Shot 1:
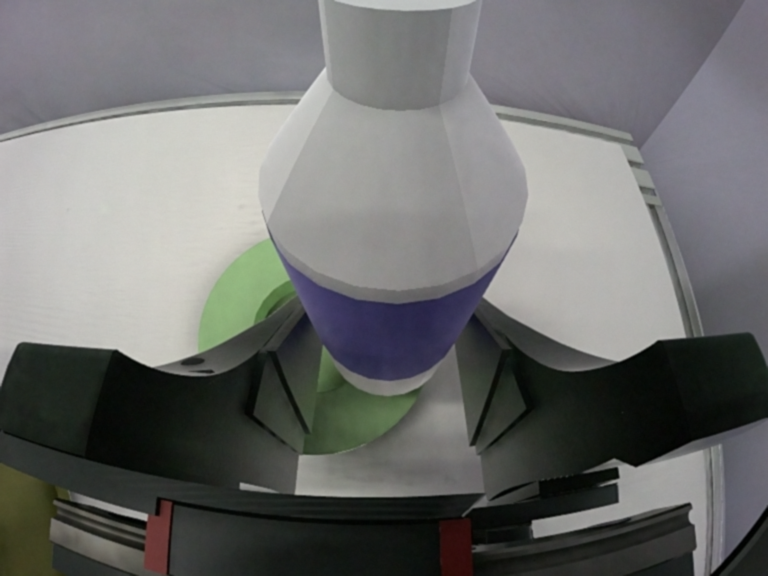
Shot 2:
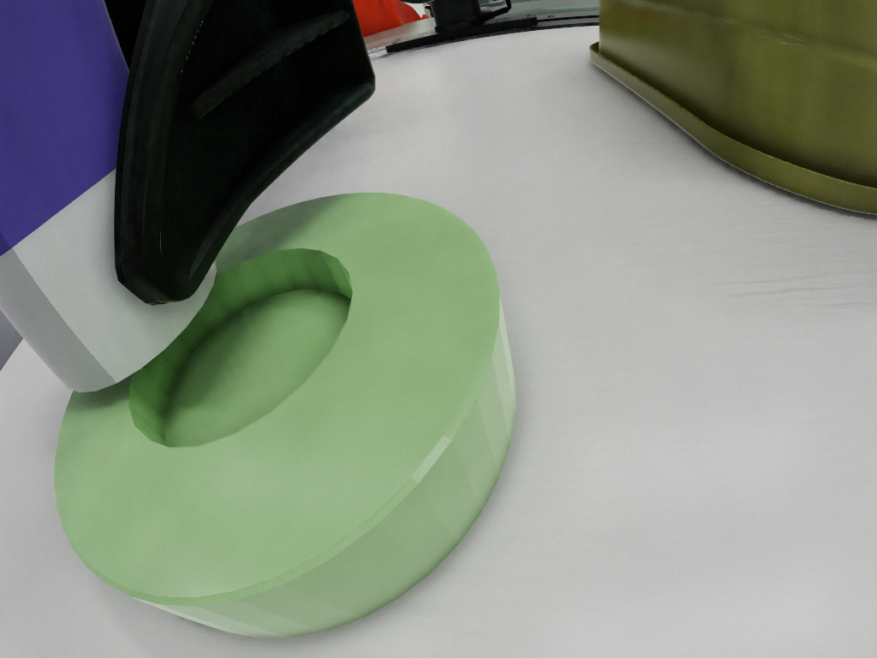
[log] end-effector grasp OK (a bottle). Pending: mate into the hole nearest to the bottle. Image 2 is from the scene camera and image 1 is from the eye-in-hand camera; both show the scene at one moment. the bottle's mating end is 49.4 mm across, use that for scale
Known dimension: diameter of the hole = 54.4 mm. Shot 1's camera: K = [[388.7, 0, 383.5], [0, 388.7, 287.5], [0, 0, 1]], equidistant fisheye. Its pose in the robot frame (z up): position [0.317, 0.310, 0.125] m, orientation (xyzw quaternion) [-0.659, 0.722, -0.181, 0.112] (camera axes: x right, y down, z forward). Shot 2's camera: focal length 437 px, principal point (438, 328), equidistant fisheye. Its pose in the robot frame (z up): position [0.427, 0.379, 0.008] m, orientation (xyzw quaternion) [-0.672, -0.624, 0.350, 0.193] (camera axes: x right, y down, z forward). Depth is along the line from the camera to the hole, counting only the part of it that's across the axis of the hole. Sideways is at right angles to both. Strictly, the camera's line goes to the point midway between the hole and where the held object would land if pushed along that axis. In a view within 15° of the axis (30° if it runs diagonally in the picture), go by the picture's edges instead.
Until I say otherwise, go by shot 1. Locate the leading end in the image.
(387, 337)

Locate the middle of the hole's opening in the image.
(312, 330)

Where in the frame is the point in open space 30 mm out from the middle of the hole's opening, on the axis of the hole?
(304, 305)

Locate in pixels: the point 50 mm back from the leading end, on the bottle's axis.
(389, 288)

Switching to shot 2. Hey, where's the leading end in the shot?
(132, 311)

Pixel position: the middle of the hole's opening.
(229, 331)

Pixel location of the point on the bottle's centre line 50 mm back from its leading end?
(26, 133)

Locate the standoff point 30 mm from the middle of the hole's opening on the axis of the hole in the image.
(148, 208)

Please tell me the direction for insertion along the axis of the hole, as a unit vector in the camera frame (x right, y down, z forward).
[0.23, 0.70, 0.68]

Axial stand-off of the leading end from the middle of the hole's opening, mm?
6.1 mm

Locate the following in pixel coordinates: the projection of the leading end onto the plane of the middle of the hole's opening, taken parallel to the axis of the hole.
(146, 329)

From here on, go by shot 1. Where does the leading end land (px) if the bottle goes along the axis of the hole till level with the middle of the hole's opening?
(386, 341)

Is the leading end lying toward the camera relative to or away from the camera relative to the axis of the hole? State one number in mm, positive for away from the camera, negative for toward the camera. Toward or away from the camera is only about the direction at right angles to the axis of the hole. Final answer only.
-5.6

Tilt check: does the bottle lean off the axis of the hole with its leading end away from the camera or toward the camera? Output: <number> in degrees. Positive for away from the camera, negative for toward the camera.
0

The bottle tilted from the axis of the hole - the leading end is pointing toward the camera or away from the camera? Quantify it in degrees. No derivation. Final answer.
0°

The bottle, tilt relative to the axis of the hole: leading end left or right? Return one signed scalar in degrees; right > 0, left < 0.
4

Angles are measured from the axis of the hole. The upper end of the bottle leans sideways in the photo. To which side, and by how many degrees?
Left, 4°
